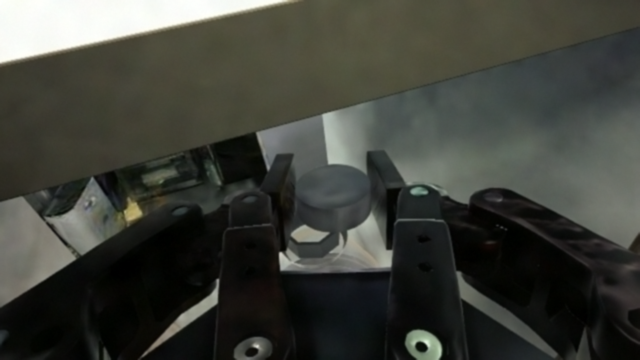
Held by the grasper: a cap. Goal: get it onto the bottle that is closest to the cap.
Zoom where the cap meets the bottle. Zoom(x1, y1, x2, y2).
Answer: zoom(240, 150, 420, 330)
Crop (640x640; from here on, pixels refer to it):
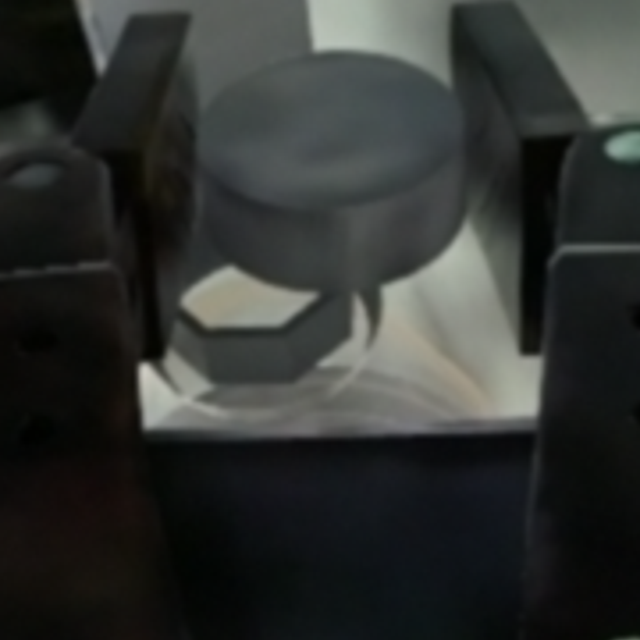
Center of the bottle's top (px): (250, 260)
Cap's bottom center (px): (335, 206)
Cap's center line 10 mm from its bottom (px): (329, 130)
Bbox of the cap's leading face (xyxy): [206, 129, 467, 295]
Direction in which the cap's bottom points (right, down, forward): [0.09, 0.82, 0.57]
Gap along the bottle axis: 4 mm
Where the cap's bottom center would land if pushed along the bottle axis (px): (338, 228)

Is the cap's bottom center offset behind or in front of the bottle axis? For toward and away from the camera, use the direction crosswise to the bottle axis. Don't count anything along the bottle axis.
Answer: Behind

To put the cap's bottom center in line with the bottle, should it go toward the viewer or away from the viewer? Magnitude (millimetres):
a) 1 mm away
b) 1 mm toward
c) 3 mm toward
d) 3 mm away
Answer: c

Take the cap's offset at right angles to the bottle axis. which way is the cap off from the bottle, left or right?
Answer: right

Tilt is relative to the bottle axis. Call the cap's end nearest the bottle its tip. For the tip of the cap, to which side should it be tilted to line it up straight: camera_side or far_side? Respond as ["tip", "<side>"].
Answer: ["tip", "far_side"]
